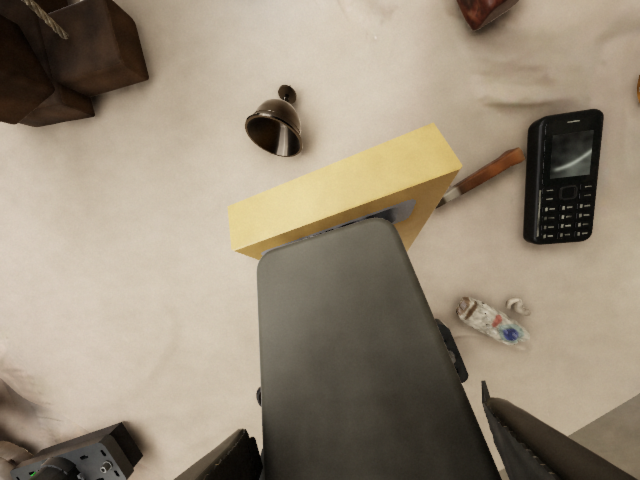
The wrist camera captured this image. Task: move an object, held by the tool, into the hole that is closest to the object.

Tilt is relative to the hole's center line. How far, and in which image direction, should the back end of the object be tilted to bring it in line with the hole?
3.1° to the right
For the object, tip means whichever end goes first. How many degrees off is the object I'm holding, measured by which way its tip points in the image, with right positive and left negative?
3.1°
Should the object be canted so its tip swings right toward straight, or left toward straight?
Left
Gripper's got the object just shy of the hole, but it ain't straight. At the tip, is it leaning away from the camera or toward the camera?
Away
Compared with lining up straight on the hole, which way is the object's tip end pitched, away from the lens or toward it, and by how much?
Away from the lens, 5.4°
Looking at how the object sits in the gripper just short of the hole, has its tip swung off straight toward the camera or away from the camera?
Its tip has swung 5.4° away from the camera.
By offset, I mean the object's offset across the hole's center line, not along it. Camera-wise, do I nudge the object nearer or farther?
farther
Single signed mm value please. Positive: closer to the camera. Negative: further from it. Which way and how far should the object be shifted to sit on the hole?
-17.2
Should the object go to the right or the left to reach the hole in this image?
The right
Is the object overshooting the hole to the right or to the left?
left
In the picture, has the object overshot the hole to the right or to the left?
It has overshot to the left.
